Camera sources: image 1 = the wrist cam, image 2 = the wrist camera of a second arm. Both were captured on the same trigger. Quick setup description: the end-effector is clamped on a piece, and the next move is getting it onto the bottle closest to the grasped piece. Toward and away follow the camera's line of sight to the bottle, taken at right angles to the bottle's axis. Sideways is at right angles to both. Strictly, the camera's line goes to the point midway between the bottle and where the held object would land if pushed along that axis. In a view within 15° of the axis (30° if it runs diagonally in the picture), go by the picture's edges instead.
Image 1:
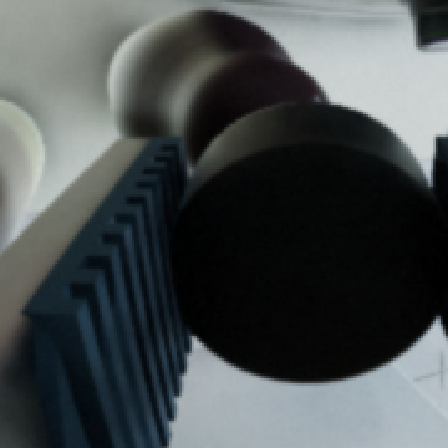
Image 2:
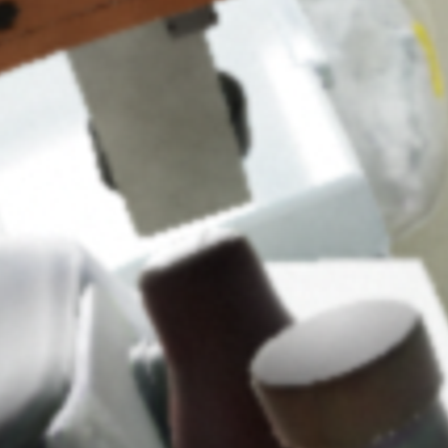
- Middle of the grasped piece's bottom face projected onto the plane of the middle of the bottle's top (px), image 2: (214,241)
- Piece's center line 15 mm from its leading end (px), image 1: (311,285)
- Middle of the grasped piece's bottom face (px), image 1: (307,216)
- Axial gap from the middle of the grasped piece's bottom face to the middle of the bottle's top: 0.0231 m
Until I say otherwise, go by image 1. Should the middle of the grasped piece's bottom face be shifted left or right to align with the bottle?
Right
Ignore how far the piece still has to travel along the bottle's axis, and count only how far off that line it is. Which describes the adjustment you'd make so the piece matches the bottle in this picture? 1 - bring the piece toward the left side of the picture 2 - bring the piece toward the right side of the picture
2
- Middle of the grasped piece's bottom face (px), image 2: (175,156)
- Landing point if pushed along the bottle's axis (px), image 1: (260,178)
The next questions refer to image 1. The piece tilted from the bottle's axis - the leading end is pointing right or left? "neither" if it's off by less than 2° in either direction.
Right
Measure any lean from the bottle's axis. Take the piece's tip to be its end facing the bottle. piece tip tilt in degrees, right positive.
18
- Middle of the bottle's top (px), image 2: (186,249)
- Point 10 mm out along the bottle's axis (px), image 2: (169,213)
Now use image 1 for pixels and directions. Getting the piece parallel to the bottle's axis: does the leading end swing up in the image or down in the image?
Down
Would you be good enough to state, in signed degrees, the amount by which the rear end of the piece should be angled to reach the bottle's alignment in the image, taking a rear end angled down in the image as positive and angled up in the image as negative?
-12°
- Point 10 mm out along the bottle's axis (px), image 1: (291,148)
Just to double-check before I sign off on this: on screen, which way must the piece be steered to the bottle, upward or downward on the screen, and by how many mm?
Upward, 6.5 mm
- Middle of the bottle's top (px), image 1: (271,138)
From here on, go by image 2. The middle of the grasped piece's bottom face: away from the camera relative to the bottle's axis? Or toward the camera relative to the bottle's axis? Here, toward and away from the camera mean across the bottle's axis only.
Toward
